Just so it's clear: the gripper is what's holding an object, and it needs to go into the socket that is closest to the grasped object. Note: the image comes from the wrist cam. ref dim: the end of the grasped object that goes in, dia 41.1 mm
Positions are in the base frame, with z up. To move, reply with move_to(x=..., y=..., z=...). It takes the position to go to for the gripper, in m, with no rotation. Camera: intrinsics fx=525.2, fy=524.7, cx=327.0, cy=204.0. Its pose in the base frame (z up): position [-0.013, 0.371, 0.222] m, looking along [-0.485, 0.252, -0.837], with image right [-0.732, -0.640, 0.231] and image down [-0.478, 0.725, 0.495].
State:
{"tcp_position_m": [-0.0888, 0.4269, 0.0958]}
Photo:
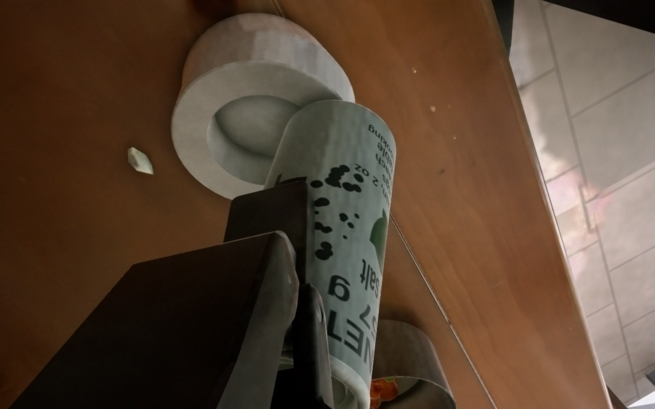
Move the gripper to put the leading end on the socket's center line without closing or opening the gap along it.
move_to(x=-0.0703, y=0.4461, z=0.0888)

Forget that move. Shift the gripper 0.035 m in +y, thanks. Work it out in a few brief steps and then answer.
Now at [-0.0888, 0.4269, 0.0958]
Move by [0.0000, 0.0350, 0.0000]
x: -0.0888 + 0.0000 = -0.0888
y: 0.4269 + 0.0350 = 0.4619
z: 0.0958 + 0.0000 = 0.0958
Answer: move_to(x=-0.0888, y=0.4619, z=0.0958)
